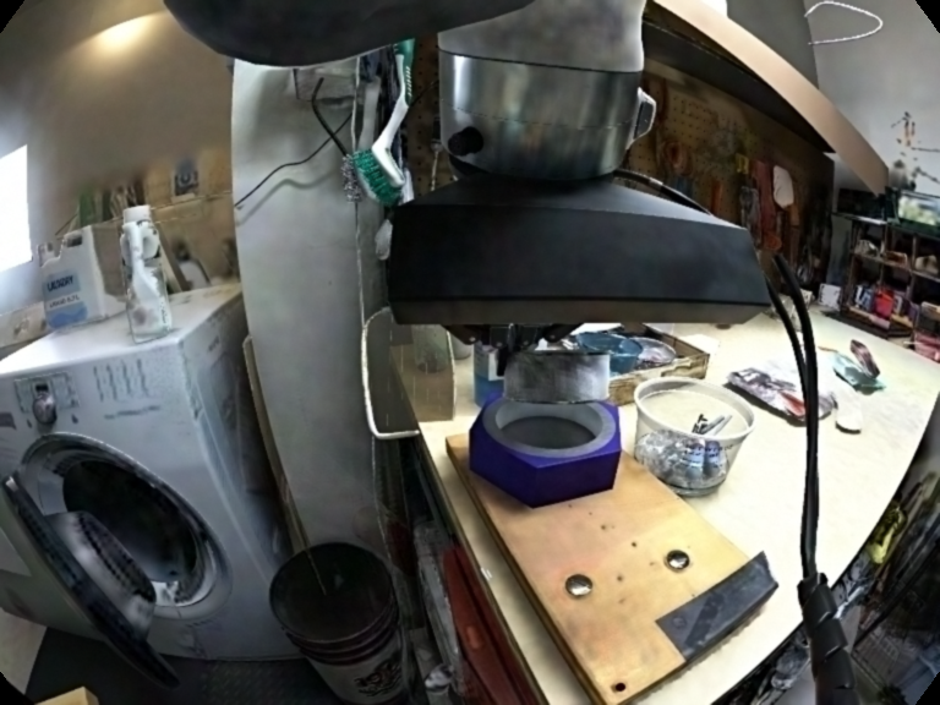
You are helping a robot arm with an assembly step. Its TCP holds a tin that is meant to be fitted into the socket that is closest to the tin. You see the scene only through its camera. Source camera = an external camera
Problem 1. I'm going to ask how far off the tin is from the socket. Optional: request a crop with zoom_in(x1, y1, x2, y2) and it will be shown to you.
zoom_in(490, 310, 680, 500)
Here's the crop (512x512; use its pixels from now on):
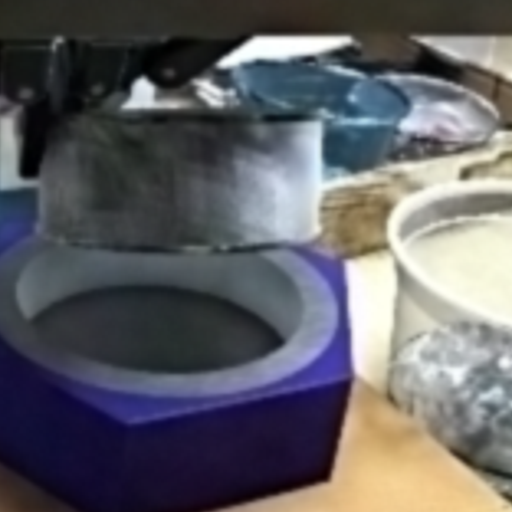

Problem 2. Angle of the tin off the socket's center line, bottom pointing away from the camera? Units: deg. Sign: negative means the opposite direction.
-18

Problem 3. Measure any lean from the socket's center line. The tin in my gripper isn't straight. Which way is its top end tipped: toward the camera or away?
Away from the camera.

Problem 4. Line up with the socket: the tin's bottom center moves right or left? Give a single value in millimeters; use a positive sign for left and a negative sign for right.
3.4

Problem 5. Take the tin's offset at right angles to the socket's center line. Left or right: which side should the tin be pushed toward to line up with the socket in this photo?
left

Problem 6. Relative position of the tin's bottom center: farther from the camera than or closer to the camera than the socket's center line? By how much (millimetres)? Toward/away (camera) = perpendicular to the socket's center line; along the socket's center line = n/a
4.8 mm farther

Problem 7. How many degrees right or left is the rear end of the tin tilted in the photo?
4° left.
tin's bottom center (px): [178, 231]
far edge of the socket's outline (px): [167, 228]
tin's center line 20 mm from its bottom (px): [179, 163]
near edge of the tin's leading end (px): [173, 255]
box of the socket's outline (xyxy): [16, 228, 304, 374]
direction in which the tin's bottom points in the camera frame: [0.00, 1.00, 0.04]
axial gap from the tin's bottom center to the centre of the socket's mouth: 18.2 mm
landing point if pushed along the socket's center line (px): [173, 285]
